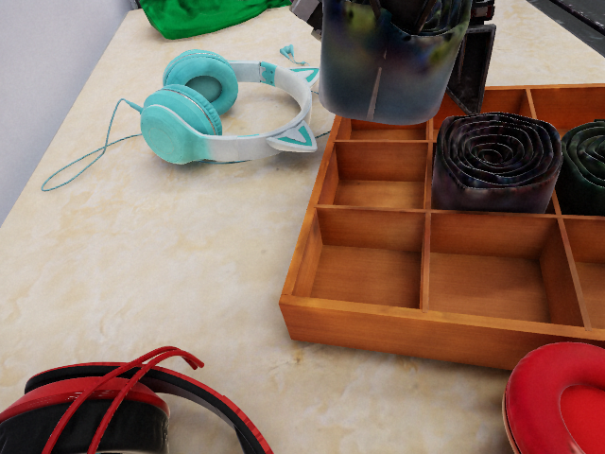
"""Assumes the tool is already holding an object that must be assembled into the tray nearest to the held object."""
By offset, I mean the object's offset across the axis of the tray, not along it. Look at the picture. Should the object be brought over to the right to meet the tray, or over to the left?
left
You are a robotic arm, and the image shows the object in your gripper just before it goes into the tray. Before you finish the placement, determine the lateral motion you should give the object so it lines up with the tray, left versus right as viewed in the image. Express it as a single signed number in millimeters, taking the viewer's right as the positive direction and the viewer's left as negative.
-5 mm
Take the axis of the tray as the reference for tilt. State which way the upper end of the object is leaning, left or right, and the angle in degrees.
Right, 11 degrees
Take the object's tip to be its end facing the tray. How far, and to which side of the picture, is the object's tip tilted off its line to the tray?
11° to the left
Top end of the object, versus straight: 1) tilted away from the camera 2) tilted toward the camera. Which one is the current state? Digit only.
2
